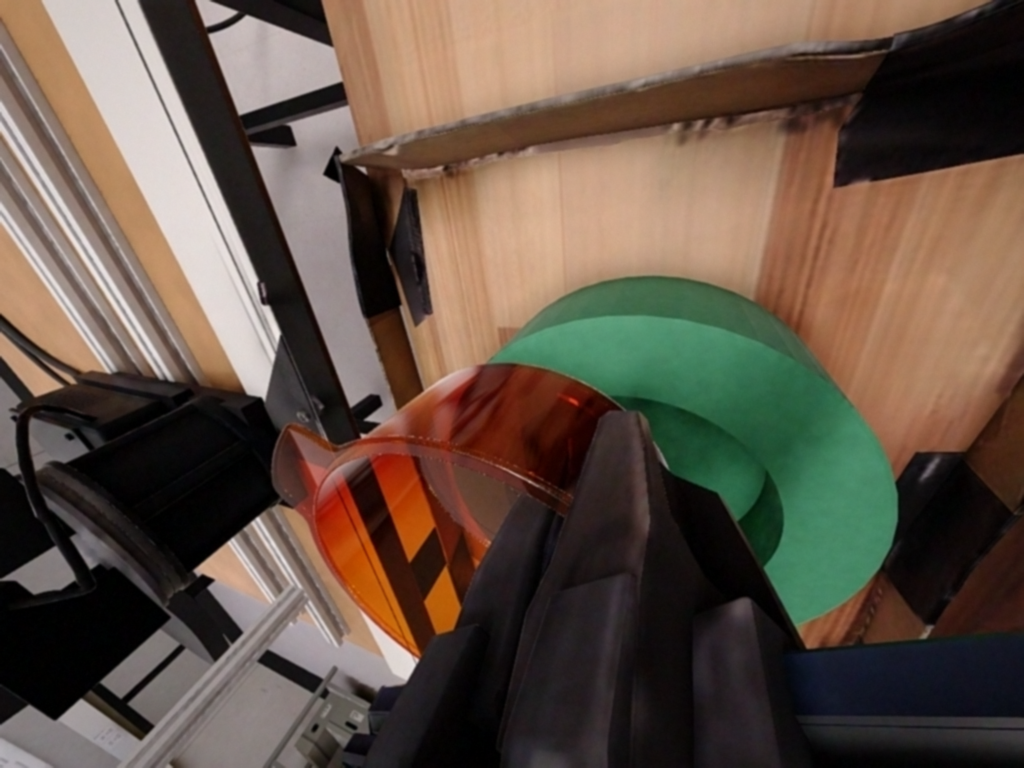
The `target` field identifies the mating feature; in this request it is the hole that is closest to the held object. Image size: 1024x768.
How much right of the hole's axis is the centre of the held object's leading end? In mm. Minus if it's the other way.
-28.9
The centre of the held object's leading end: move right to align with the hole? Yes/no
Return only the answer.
Yes
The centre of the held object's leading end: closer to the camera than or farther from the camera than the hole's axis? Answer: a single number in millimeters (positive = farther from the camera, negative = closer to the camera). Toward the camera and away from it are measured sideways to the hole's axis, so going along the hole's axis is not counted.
-10.1
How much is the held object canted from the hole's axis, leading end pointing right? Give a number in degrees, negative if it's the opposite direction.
0
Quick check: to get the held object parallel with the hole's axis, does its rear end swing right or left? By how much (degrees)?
0°
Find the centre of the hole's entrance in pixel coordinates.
[623, 509]
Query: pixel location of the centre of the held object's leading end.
[529, 480]
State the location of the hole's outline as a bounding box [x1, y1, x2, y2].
[503, 395, 783, 597]
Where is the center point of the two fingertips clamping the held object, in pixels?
[625, 466]
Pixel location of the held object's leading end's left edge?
[416, 438]
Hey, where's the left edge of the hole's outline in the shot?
[503, 464]
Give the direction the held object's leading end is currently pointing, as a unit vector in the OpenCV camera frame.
[0.36, -0.47, 0.81]
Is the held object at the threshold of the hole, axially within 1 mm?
No
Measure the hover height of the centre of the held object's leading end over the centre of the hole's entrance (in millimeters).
12.0
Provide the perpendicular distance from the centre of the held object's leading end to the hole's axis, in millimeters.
30.6
